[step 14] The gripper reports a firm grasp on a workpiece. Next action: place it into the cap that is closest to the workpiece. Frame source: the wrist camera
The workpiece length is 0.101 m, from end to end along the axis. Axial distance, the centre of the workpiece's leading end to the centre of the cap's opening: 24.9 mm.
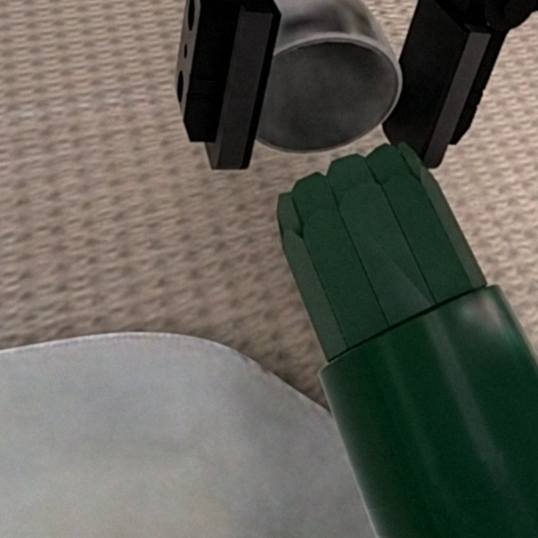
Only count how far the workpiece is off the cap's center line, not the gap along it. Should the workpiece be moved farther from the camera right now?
Yes

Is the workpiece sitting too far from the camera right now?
No

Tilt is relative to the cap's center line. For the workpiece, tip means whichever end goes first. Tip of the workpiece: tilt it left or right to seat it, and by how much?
Right by 7°

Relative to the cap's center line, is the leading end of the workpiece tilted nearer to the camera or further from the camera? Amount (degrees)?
21° nearer
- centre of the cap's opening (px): (321, 99)
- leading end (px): (343, 177)
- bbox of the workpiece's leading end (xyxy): [272, 139, 409, 211]
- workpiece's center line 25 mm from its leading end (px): (395, 294)
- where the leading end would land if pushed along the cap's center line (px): (317, 91)
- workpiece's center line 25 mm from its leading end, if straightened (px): (376, 286)
